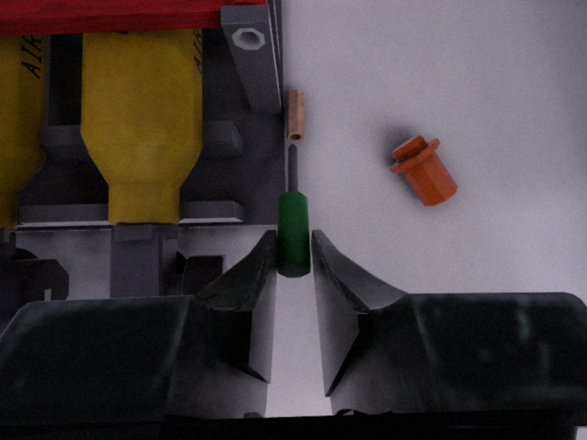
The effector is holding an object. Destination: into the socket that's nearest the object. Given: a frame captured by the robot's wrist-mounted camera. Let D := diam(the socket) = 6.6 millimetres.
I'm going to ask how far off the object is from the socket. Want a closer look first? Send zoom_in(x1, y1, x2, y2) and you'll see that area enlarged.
zoom_in(230, 90, 330, 190)
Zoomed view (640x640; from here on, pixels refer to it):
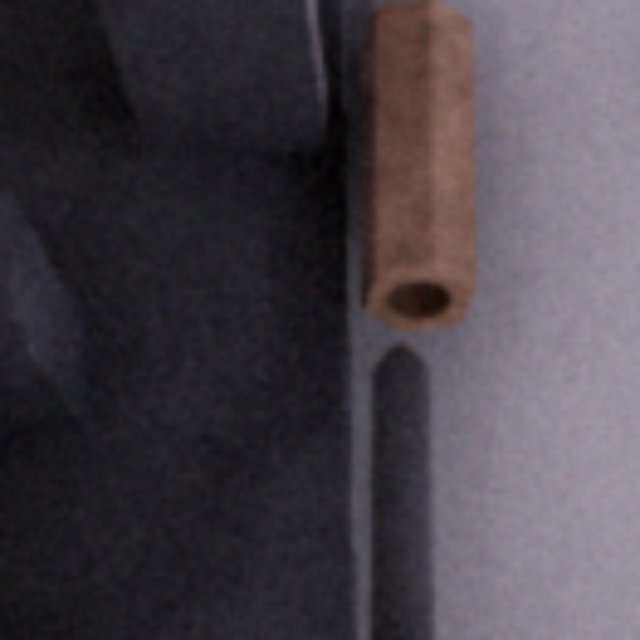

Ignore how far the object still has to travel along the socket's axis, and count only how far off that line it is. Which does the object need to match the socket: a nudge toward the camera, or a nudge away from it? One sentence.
It needs a nudge toward the camera.

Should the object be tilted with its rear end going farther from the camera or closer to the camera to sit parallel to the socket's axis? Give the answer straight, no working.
farther

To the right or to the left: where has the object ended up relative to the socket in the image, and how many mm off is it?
To the left, 1.9 mm

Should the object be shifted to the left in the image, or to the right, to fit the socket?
It should be shifted to the right.

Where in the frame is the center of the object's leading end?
[401, 352]

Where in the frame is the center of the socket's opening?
[418, 300]

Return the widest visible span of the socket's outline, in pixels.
63

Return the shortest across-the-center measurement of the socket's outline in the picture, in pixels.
36

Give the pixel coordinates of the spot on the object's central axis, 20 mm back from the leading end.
[402, 480]

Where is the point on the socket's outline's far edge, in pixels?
[418, 318]

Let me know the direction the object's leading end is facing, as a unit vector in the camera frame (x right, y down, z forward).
[-0.01, -0.79, 0.62]

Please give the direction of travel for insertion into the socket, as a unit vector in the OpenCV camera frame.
[-0.01, -0.95, 0.30]

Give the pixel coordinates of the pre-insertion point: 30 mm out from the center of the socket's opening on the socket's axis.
[420, 562]

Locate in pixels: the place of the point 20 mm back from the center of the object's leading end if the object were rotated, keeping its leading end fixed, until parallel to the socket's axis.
[402, 525]

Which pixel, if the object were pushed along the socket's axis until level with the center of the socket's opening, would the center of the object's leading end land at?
[401, 310]

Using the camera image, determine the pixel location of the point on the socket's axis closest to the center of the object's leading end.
[419, 342]

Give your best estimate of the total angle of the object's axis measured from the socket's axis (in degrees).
21

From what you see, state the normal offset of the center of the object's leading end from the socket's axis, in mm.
2.6
